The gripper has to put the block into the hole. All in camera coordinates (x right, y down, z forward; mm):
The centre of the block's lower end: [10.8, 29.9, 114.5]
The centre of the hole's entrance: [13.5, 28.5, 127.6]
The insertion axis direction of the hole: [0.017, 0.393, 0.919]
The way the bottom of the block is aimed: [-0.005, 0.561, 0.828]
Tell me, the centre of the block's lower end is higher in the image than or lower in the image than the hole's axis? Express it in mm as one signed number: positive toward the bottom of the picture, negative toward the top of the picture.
6.5
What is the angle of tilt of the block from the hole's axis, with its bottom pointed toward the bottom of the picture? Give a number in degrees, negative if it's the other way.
11
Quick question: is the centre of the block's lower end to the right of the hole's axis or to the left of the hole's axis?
Left
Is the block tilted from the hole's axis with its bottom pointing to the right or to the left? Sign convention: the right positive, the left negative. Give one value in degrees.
-1
